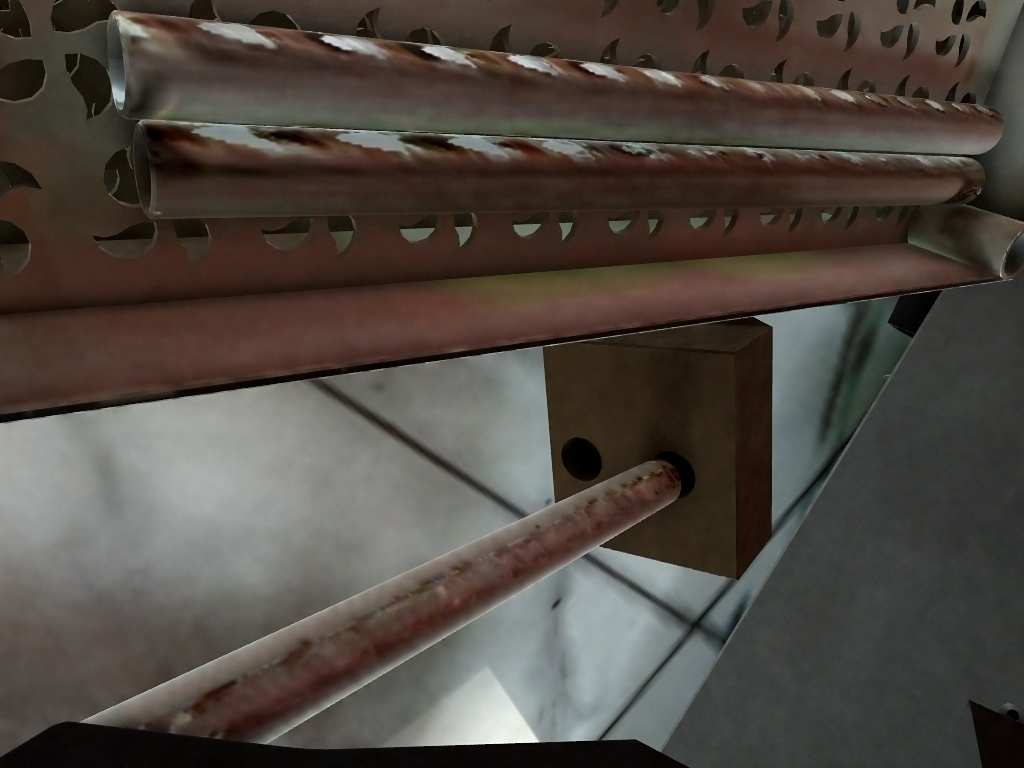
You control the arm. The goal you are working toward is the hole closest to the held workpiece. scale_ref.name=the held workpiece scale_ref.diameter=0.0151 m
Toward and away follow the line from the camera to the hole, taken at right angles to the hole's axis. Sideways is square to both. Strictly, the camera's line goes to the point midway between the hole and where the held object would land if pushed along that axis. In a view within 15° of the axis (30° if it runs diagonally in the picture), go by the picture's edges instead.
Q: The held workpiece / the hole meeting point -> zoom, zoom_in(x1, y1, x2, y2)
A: zoom_in(580, 390, 750, 560)
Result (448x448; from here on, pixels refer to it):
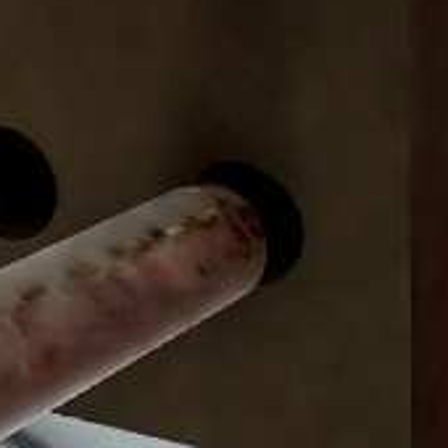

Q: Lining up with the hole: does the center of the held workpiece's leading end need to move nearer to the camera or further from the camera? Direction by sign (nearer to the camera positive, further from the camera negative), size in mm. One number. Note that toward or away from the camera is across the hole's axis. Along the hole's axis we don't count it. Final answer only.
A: 3.3

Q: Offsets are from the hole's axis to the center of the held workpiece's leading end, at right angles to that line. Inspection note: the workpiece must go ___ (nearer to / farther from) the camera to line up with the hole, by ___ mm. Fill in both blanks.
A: Nearer to, 3.3 mm

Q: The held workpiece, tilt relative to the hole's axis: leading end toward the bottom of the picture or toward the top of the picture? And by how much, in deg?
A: 6° down

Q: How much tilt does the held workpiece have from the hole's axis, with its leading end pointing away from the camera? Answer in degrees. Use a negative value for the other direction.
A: 8

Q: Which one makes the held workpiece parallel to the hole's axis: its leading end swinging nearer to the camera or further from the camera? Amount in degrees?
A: 8° nearer
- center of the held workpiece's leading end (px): (210, 241)
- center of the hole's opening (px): (240, 224)
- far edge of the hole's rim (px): (199, 259)
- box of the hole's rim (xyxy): [180, 161, 303, 286]
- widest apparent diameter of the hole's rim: 136 px
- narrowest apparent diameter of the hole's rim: 110 px
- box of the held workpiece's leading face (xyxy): [153, 181, 268, 302]
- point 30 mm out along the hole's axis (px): (127, 322)
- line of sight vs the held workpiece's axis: 28°
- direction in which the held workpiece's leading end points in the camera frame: [0.56, -0.12, 0.82]
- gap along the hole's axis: 2.6 mm
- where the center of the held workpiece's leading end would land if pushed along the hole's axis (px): (219, 233)
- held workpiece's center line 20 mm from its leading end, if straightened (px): (134, 306)
